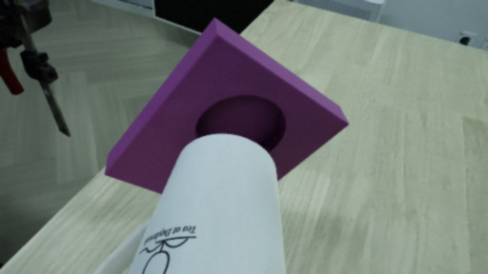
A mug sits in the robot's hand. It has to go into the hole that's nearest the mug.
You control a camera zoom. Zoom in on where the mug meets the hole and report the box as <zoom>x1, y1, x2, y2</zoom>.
<zoom>120, 24, 370, 274</zoom>
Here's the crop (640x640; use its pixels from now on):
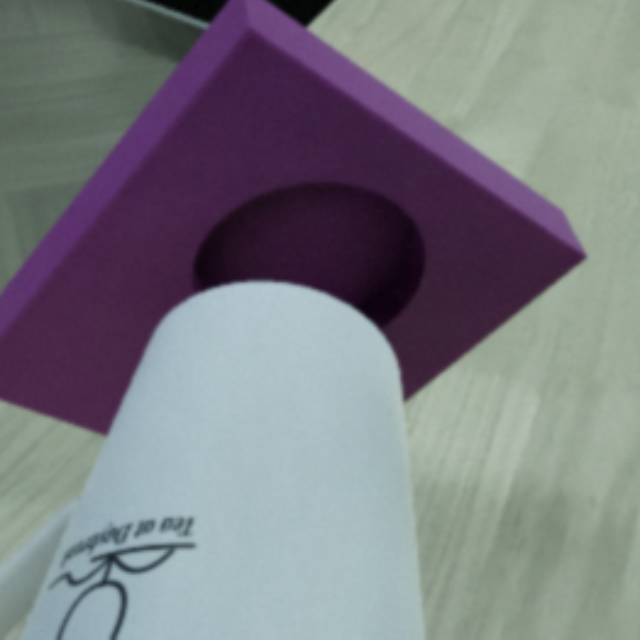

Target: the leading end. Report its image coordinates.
(275, 372)

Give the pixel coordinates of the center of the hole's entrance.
(310, 276)

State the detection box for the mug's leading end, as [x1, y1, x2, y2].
[154, 277, 399, 451]

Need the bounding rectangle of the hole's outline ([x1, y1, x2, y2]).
[192, 182, 425, 354]

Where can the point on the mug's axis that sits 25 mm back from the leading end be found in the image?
(263, 443)

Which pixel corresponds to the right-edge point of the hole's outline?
(425, 257)

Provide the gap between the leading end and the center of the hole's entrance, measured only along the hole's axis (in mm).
38.4 mm

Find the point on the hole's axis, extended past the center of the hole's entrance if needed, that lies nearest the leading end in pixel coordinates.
(328, 370)

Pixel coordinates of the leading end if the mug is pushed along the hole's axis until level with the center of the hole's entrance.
(262, 276)

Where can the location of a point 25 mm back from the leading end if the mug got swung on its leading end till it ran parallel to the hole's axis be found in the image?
(286, 447)

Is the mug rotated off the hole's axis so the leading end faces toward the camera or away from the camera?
Away

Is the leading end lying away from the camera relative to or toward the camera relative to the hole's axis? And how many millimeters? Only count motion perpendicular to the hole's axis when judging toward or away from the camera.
Toward, 3.0 mm

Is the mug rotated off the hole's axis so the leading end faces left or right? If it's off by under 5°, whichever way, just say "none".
Right
